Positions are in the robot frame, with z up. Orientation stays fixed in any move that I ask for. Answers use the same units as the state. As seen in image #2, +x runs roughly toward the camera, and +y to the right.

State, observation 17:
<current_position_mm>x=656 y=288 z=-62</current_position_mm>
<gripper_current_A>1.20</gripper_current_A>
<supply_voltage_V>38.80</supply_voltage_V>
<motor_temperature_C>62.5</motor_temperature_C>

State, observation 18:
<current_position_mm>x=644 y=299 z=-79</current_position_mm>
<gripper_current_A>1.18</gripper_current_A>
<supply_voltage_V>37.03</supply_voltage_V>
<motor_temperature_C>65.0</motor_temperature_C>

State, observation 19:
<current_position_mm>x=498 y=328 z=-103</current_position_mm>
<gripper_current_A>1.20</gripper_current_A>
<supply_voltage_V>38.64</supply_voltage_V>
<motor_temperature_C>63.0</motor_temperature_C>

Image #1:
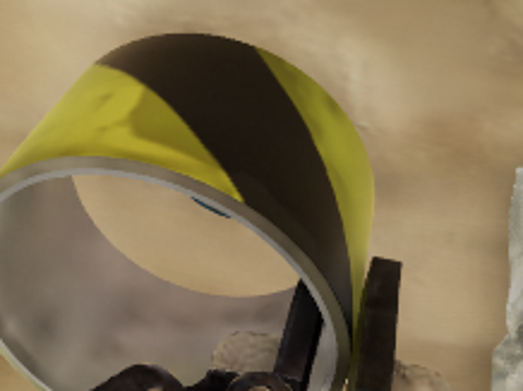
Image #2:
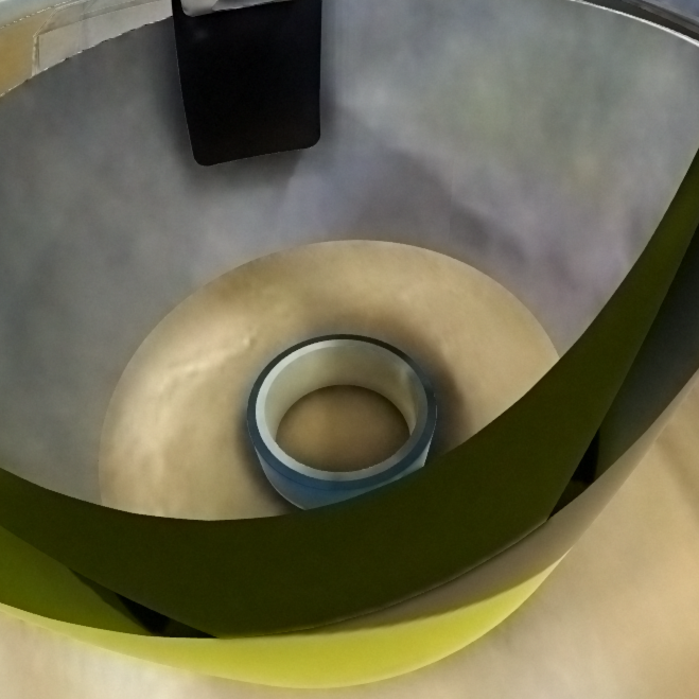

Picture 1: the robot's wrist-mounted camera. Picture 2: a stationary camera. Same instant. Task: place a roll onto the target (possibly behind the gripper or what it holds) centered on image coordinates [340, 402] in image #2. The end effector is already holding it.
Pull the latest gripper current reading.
1.20 A

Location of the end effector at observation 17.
x=656 y=288 z=-62

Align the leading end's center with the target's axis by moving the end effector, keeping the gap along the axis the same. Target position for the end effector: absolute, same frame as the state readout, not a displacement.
x=493 y=331 z=-103

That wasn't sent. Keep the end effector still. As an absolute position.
x=498 y=328 z=-103
